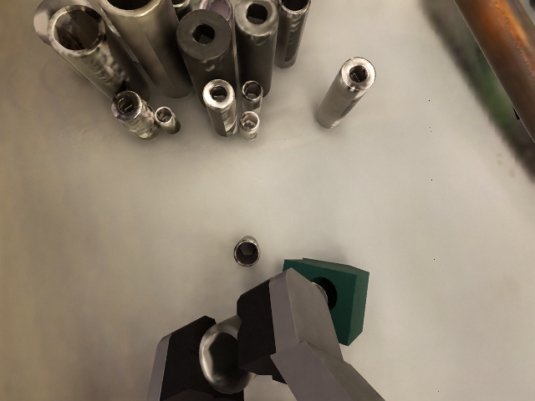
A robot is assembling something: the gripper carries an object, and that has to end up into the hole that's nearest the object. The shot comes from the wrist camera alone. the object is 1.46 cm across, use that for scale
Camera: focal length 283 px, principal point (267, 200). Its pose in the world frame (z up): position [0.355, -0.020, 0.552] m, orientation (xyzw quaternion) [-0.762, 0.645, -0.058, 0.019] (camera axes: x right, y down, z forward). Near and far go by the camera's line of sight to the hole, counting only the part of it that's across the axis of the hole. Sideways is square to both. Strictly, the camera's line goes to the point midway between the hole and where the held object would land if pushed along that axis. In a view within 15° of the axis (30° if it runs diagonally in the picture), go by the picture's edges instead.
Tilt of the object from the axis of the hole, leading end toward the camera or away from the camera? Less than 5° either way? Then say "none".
none
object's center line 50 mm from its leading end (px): (253, 338)

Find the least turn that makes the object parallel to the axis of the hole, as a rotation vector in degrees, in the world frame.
[-4, 3, -2]
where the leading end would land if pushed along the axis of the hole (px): (328, 293)

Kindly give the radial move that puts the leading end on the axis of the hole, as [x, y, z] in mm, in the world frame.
[-1.5, 3.5, -2.3]

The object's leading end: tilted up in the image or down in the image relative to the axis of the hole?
up
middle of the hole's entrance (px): (320, 294)

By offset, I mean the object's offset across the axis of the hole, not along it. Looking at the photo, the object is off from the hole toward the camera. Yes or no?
Yes

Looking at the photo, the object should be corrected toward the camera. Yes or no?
No
